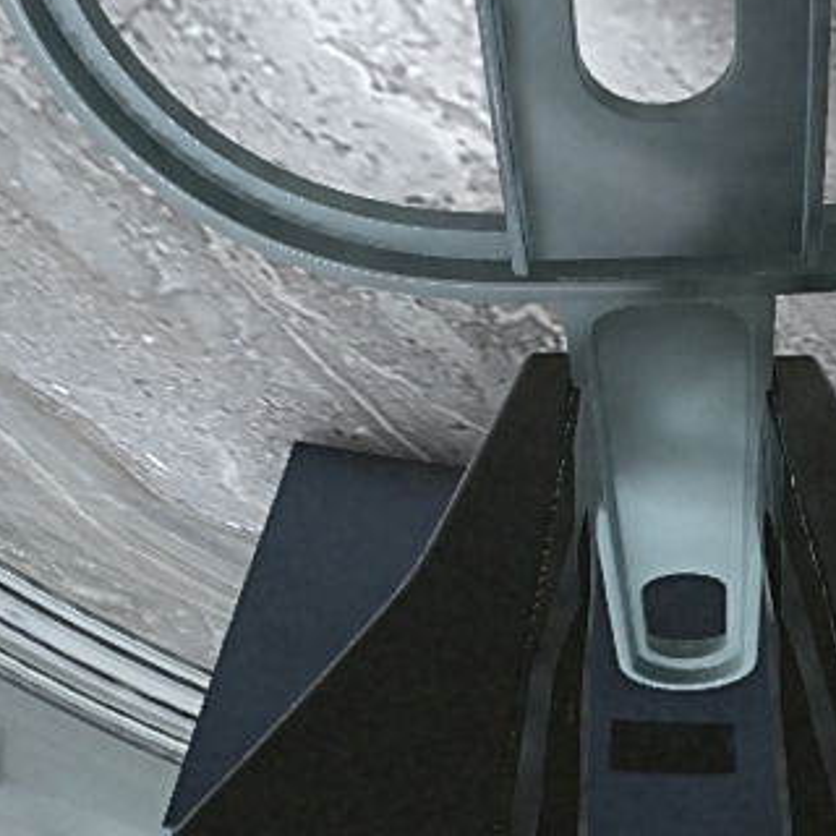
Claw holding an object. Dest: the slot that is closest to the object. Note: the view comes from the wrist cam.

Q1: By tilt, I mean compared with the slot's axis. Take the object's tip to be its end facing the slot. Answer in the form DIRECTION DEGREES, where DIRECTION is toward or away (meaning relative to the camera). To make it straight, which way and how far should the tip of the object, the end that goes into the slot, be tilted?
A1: toward 3
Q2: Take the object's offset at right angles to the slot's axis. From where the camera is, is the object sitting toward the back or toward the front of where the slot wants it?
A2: front
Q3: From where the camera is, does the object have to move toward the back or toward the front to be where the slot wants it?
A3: back
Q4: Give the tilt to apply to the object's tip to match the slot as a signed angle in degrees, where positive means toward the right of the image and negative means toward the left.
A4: -7°
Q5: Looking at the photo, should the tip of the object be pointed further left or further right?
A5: It should be pointed further left.
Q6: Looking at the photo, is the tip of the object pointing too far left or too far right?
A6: It's pointing too far right.
